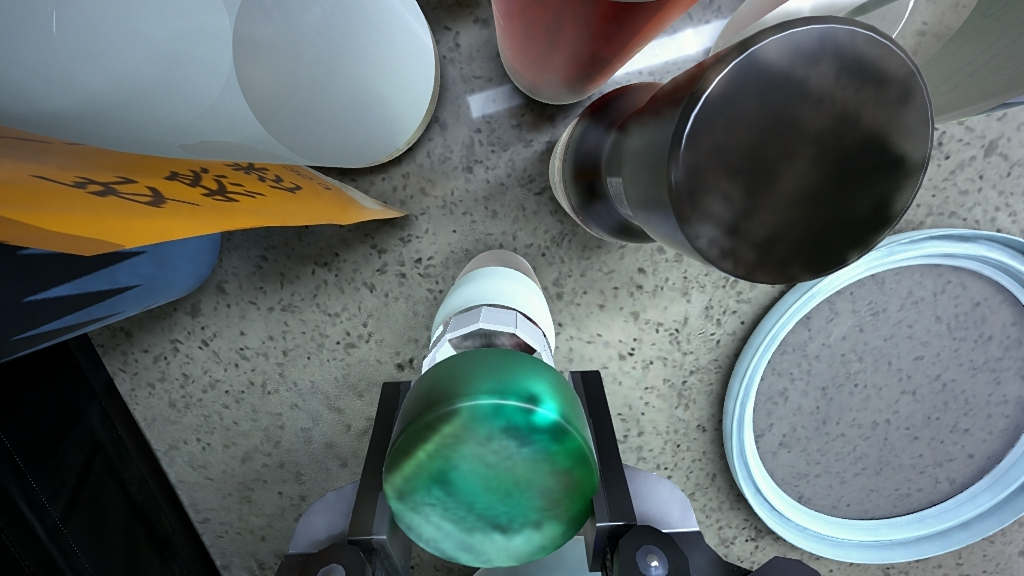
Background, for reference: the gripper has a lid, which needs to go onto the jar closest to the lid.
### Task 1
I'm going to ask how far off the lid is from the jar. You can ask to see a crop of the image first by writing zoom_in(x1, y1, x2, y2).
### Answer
zoom_in(350, 230, 680, 560)
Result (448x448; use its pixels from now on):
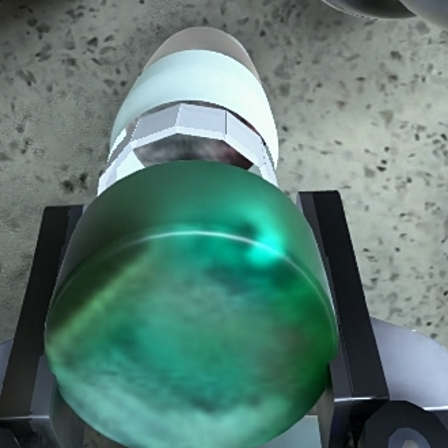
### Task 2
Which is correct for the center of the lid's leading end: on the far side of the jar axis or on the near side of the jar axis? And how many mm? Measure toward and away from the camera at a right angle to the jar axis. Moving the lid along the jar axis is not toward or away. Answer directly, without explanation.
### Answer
far side, 1 mm
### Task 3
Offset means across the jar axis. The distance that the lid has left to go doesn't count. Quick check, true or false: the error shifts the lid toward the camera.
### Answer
False
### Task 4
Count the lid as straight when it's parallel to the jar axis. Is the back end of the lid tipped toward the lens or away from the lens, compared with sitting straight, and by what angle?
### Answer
Away from the lens, 6°
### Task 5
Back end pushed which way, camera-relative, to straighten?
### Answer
Toward the camera.
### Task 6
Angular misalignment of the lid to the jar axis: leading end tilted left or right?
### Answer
left
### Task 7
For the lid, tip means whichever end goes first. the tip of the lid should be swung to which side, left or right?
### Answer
right
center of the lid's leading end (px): (194, 271)
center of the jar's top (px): (187, 215)
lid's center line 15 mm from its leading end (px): (192, 342)
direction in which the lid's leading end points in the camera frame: [-0.02, -0.36, 0.93]
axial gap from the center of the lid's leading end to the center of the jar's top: 17 mm
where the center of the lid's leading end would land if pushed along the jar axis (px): (198, 220)
